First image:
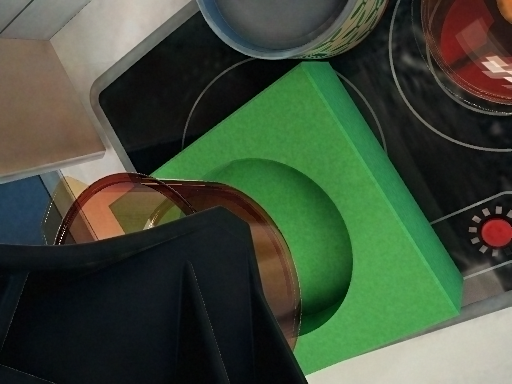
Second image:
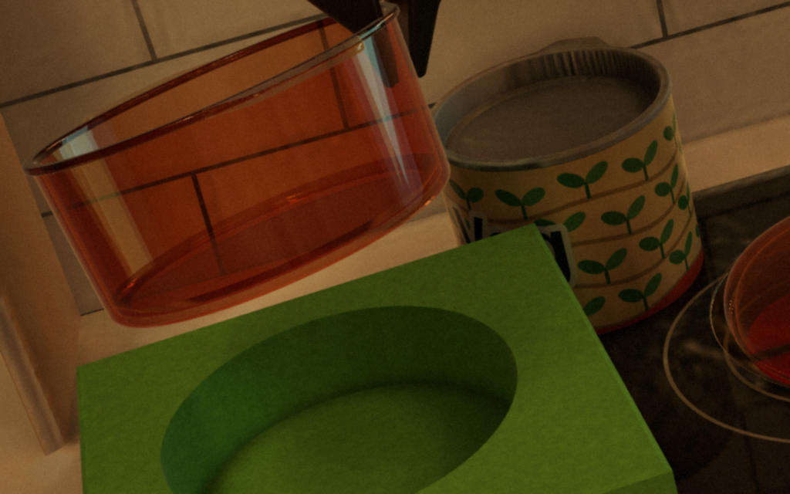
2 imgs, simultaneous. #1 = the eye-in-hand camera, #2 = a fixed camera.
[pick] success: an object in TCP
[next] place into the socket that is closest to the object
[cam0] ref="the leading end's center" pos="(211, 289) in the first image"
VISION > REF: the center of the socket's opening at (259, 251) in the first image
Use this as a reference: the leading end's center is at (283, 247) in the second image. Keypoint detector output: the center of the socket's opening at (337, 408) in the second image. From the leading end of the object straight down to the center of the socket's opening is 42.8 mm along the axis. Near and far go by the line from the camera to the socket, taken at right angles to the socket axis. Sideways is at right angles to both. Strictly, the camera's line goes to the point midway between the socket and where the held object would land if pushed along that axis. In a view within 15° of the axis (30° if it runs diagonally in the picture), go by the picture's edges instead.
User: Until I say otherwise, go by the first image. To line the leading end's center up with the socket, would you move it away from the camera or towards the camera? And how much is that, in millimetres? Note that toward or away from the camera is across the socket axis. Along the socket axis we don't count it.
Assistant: Towards, 0.4 mm
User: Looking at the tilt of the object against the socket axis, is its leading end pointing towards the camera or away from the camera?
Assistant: Towards
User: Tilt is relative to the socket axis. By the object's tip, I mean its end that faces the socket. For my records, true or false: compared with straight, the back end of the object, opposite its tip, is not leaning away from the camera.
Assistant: False
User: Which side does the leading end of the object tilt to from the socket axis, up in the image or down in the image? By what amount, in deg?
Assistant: Down, 17°
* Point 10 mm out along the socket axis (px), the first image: (249, 259)
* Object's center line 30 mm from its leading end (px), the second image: (226, 120)
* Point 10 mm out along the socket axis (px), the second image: (325, 372)
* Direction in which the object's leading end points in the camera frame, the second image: [0.39, 0.90, 0.22]
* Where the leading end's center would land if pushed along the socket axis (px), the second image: (335, 408)
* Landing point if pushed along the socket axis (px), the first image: (258, 251)
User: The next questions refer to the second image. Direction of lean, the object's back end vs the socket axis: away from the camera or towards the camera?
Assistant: Away
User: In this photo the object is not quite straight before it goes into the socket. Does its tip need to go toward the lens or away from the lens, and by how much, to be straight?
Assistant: Away from the lens, 16°
